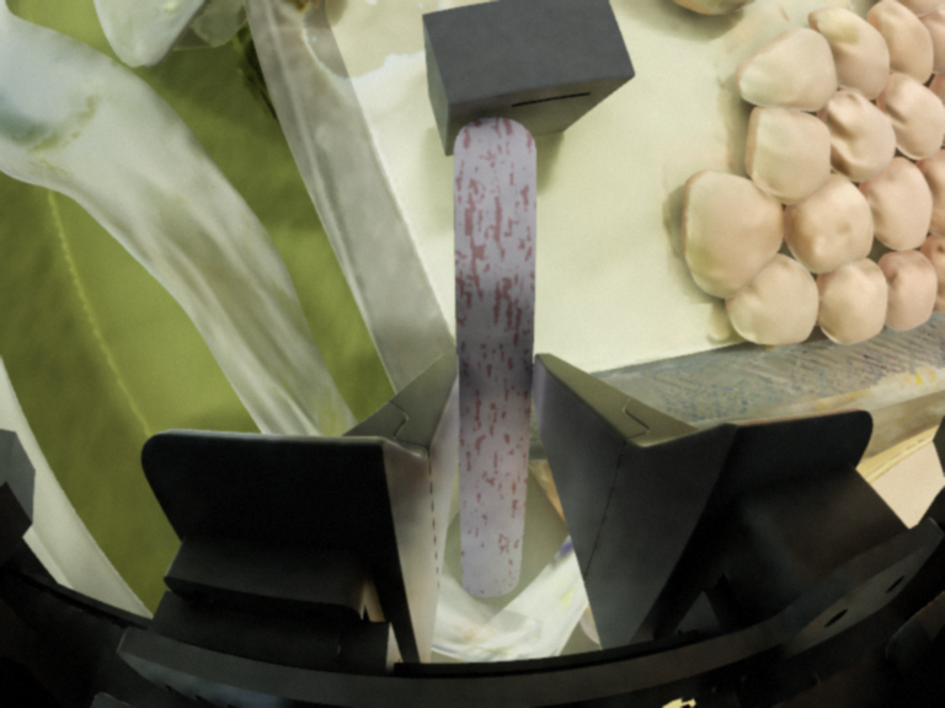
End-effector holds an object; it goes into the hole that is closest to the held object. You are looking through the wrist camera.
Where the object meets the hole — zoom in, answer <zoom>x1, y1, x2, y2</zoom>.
<zoom>330, 40, 680, 390</zoom>
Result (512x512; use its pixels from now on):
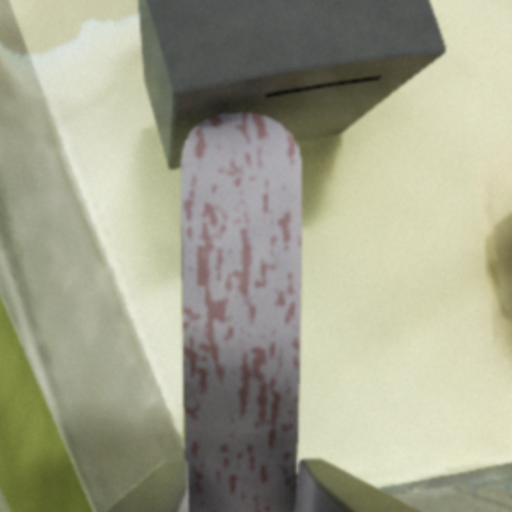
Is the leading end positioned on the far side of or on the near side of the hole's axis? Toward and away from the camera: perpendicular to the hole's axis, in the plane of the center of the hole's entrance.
Near side
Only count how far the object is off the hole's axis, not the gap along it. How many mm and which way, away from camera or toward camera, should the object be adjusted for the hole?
4.0 mm away from the camera.
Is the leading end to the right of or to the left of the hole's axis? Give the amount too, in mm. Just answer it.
14.6 mm left
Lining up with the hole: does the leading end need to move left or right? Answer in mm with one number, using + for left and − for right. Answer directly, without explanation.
-14.6
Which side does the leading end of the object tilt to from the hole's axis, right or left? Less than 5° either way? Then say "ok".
Right
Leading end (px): x=241, y=113
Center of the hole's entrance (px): x=324, y=85
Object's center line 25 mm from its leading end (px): x=242, y=260
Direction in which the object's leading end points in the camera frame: [-0.01, -0.95, -0.30]
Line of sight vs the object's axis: 76°
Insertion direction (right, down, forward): [-0.26, -0.93, -0.28]
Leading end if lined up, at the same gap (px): x=327, y=97
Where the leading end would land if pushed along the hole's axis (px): x=238, y=101
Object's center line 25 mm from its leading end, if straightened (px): x=280, y=255
